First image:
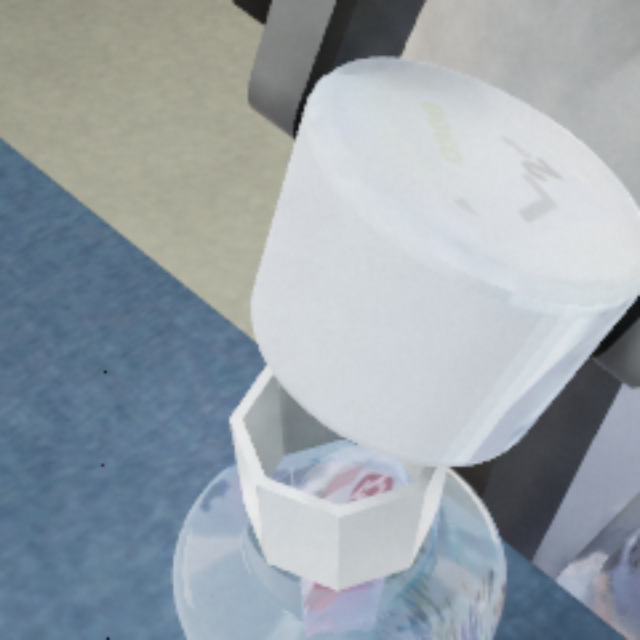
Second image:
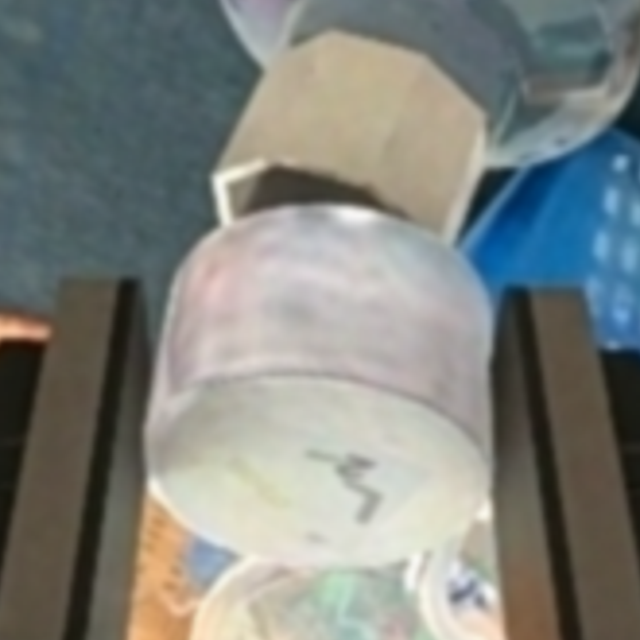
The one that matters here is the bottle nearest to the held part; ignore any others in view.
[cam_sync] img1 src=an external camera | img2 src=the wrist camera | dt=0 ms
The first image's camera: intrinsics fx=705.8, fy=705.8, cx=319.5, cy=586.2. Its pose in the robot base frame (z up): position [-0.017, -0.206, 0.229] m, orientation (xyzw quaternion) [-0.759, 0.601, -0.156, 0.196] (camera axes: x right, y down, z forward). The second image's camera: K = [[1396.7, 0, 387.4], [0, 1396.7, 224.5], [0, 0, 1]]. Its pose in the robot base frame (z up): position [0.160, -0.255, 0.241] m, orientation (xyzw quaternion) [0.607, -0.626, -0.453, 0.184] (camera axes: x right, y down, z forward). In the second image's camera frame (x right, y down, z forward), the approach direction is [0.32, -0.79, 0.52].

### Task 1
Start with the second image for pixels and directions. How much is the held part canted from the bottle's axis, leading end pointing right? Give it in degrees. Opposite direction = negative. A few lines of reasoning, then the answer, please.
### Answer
Leading end at (332, 307)
20 mm back along its center line: (316, 472)
If it were straight, that would be at (261, 479)
The difference has a component of 46.5 px right
At about 10.54 px/mm, that's 46.5 / 10.54 = 4.4 mm
Its rear end leans asin(4.4 / 20) = 13° that way, so its leading end points left
Answer: -13
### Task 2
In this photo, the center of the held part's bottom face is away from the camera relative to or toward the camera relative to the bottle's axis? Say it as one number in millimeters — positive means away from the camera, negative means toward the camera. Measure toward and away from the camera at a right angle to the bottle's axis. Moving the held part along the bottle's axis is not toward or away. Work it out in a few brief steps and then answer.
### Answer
The second image: leading end at (332, 307), bottle at (323, 235)
The first image: leading end at (394, 354), bottle at (341, 420)
Let g be the gap along the axis, d the offset away from the second image's camera, and s the offset to the right in the second image
s ≈ 3.9 mm
In the second image it looks 6.5 mm out along the axis: 0.87 g + 0.5 d - 0.01 s = 6.5
In the first image it looks 7.3 mm out along the axis: 0.67 g - 0.6 d - 0.44 s = 7.3
Solving: g = 9.8 mm, d = -4.0 mm
Answer: -4.0
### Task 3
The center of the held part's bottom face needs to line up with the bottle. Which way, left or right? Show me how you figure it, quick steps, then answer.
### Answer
Leading end at (332, 307), bottle at (323, 235)
Gap along the axis ≈ 9.8 mm
Pushed straight on, it lands at (363, 232)
Its miss has a component of 35.9 px right
Scale that way ≈ 9.23 px/mm
Offset = 35.9 / 9.23 = 3.9 mm
Answer: Left
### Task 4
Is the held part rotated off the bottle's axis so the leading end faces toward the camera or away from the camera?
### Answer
Away
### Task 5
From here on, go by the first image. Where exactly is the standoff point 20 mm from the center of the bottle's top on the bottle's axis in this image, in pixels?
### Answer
(347, 278)
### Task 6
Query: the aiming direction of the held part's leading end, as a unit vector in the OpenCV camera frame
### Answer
[-0.32, 0.49, 0.81]
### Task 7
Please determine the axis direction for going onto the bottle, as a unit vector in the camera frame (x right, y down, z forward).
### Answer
[0.00, 0.49, 0.87]
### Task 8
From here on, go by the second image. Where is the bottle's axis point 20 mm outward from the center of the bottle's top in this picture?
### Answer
(256, 391)
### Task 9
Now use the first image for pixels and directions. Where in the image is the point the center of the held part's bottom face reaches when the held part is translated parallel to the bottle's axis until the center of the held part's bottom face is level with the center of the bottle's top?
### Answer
(387, 416)
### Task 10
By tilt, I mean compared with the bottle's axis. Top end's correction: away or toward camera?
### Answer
toward
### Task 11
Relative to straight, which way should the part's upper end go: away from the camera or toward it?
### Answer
Its upper end should go toward the camera.
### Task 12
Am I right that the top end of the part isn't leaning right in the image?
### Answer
No
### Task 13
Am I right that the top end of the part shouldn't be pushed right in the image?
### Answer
Yes
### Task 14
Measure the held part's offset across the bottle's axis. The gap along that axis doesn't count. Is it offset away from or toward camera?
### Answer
Away
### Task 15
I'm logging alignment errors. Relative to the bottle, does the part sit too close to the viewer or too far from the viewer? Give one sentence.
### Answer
It sits too far from the viewer.
